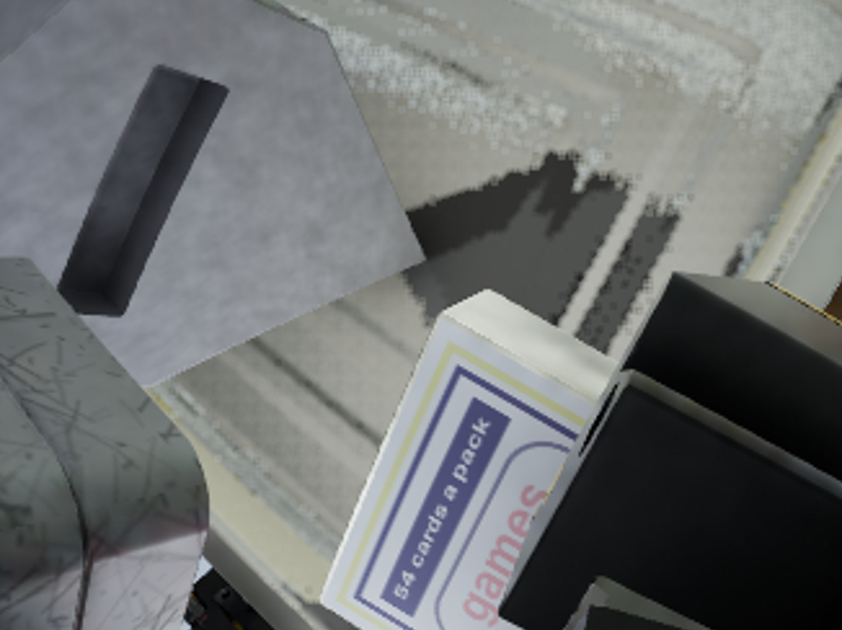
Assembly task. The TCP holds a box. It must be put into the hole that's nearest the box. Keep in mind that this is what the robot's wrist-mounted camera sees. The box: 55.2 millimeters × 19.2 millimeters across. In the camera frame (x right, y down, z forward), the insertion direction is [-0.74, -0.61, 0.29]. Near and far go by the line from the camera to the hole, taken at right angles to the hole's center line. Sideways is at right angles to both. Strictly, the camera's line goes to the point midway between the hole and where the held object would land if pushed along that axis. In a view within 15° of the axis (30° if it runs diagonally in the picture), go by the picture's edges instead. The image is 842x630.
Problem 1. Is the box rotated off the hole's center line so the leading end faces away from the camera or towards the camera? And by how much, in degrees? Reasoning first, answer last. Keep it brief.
If it were straight, the box would be seen about 62° from end-on
It's seen about 77° from end-on
Its back end leans 77 - 62 = 15° away from the camera, so its leading end points towards the camera
Final answer: towards, 15°

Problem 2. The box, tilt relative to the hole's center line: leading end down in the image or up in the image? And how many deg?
down, 11°

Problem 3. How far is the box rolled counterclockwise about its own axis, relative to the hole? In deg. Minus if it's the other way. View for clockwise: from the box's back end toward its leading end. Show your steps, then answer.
Across its leading end, its midline runs from (340, 578) to (463, 296)
Matched to the hole, that would run from (330, 587) to (472, 293)
So it's rolled about 8° counterclockwise
Final answer: 8

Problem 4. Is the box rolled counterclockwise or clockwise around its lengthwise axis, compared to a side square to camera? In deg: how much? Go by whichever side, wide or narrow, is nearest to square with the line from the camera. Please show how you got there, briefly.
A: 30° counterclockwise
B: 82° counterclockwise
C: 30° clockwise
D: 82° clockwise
Across its leading end, its midline runs from (340, 578) to (463, 296)
Square to the camera, that would run from (307, 599) to (485, 300)
So it's rolled about 30° counterclockwise
Final answer: A

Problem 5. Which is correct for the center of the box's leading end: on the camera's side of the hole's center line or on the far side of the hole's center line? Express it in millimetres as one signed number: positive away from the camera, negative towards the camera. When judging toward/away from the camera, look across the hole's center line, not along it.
-0.2

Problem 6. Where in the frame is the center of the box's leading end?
(394, 449)

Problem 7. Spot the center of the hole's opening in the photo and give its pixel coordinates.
(135, 198)

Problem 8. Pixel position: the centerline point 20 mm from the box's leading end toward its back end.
(503, 514)

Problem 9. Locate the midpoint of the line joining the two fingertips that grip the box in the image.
(675, 590)

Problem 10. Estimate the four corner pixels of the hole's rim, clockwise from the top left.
(155, 62), (231, 88), (123, 317), (47, 312)

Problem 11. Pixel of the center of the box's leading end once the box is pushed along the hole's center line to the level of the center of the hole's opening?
(134, 198)

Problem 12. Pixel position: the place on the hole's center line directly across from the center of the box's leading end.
(395, 449)
